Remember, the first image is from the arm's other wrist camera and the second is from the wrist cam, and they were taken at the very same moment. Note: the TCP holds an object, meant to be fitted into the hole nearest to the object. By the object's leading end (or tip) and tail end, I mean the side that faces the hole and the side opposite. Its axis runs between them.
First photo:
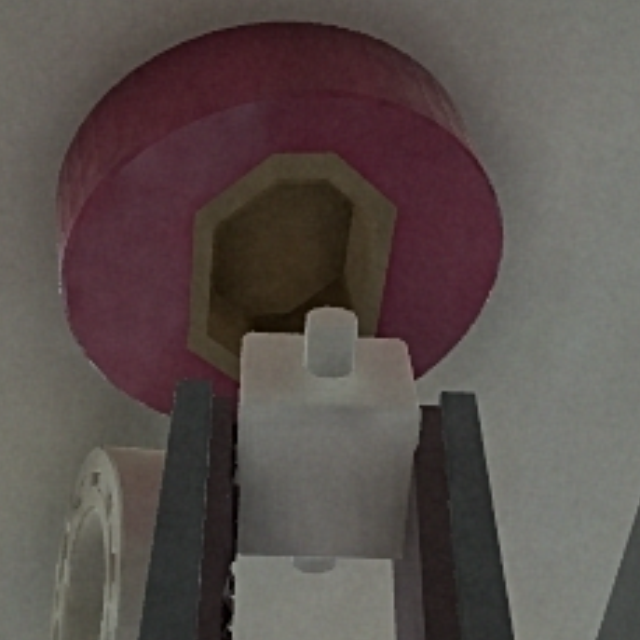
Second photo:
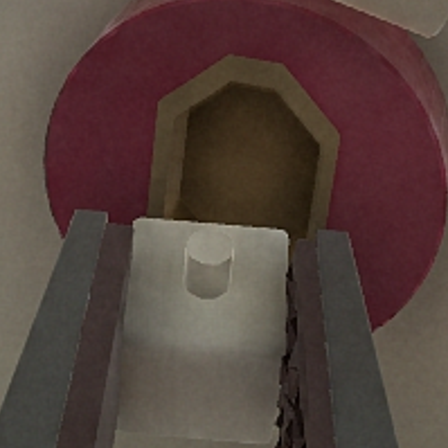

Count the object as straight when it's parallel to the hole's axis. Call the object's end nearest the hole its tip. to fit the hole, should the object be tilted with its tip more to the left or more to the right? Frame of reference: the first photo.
left
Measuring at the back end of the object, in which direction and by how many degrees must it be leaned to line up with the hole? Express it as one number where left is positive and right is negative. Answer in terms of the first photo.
-5°
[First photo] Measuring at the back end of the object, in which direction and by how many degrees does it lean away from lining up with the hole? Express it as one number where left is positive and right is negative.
+5°
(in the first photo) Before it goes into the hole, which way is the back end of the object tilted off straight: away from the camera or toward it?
The back end is tilted 21° toward the camera.
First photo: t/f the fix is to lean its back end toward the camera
false
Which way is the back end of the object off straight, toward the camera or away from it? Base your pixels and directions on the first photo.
Toward the camera, by 21°.
